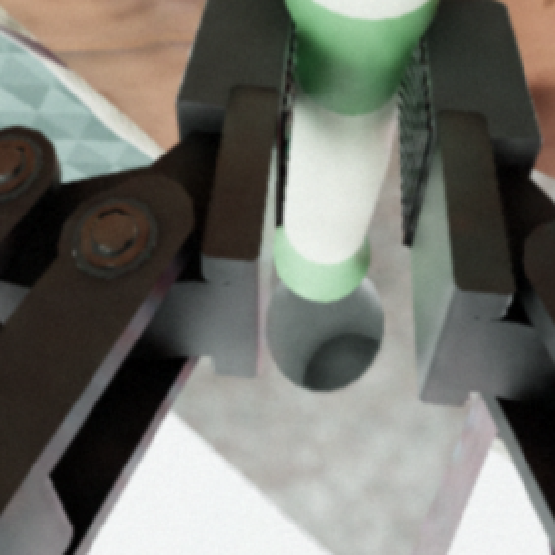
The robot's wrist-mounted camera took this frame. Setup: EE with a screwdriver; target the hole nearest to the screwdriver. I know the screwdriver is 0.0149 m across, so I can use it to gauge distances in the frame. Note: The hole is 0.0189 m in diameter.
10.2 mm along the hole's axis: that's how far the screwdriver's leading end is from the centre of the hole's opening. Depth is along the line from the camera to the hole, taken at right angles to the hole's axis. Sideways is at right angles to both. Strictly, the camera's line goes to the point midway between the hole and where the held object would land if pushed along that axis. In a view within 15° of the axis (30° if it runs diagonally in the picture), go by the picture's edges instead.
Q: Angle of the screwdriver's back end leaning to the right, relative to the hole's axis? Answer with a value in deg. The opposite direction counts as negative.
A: 11

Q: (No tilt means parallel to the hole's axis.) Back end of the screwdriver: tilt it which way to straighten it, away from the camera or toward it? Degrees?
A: Away from the camera, 7°

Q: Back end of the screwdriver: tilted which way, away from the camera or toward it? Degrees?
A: Toward the camera, 7°

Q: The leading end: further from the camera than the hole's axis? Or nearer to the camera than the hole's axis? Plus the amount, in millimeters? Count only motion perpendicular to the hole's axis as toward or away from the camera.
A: further, 5.1 mm
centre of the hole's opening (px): (323, 321)
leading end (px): (320, 253)
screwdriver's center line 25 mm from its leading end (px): (331, 178)
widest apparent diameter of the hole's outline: 133 px
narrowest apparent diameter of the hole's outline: 119 px
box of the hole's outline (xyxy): [264, 259, 383, 391]
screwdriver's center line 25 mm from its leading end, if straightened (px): (290, 172)
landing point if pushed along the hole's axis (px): (330, 280)
